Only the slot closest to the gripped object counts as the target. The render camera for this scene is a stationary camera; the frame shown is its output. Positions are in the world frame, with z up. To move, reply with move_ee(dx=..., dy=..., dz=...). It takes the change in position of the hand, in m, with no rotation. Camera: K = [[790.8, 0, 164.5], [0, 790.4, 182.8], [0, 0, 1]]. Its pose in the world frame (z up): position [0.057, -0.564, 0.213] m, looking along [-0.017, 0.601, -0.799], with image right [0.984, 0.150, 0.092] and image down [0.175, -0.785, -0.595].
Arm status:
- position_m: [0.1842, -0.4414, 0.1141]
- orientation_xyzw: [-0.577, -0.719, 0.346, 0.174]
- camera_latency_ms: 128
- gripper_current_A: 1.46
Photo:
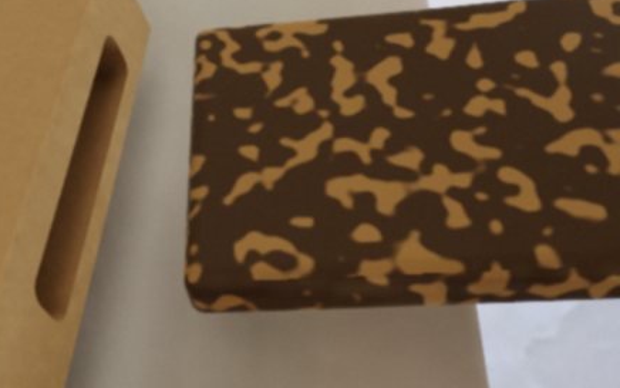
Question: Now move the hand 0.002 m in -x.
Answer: move_ee(dx=-0.0020, dy=0.0000, dz=0.0000)
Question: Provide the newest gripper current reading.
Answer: 1.46 A
